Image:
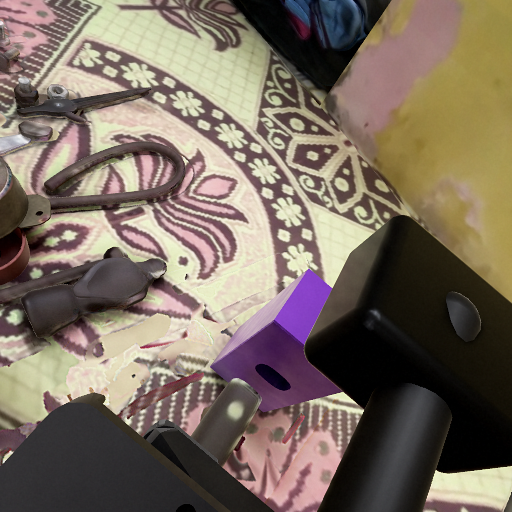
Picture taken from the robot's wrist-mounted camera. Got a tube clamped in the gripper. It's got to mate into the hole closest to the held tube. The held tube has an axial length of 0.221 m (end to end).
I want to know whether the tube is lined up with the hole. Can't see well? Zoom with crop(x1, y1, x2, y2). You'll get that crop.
crop(180, 340, 320, 480)
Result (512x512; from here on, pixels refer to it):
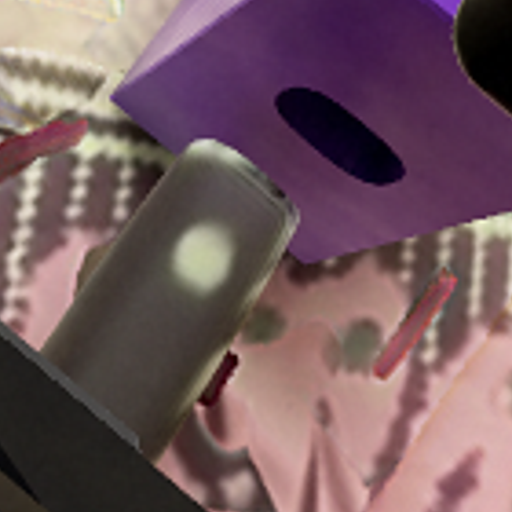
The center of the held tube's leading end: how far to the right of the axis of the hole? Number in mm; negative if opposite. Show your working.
Leading end at [245, 178], hole at [338, 136]
Gap along the axis ≈ 11.4 mm
Pushed straight in, it lands at [287, 112]
Its miss has a component of 56.3 px left
Scale that way ≈ 7.13 px/mm
Offset = 56.3 / 7.13 = 7.9 mm
=> -7.9
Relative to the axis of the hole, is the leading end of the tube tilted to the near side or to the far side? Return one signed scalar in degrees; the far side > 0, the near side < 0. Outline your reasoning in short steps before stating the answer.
Leading end at [245, 178]
20 mm back along its center line: [163, 306]
If it were straight, that would be at [164, 306]
The difference has a component of 0.6 px to the far side
At about 2.0 px/mm, that's 0.6 / 2.0 = 0.3 mm
Its tail end leans asin(0.3 / 20) = 1° that way, so its leading end points to the near side
=> -1
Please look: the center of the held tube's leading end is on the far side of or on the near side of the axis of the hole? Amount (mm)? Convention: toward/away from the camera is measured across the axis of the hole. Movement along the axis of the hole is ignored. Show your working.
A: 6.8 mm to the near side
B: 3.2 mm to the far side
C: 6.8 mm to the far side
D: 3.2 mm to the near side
Leading end at [245, 178], hole at [338, 136]
Gap along the axis ≈ 11.4 mm
Pushed straight in, it lands at [287, 112]
Its miss has a component of 8.8 px to the far side
Scale that way ≈ 2.79 px/mm
Offset = 8.8 / 2.79 = 3.2 mm
=> B
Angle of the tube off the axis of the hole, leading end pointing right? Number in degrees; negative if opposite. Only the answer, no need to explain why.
0
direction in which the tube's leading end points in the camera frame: [0.53, -0.62, 0.58]
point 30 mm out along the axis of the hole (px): [223, 328]
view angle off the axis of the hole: 67 degrees
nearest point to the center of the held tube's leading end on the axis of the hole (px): [297, 204]
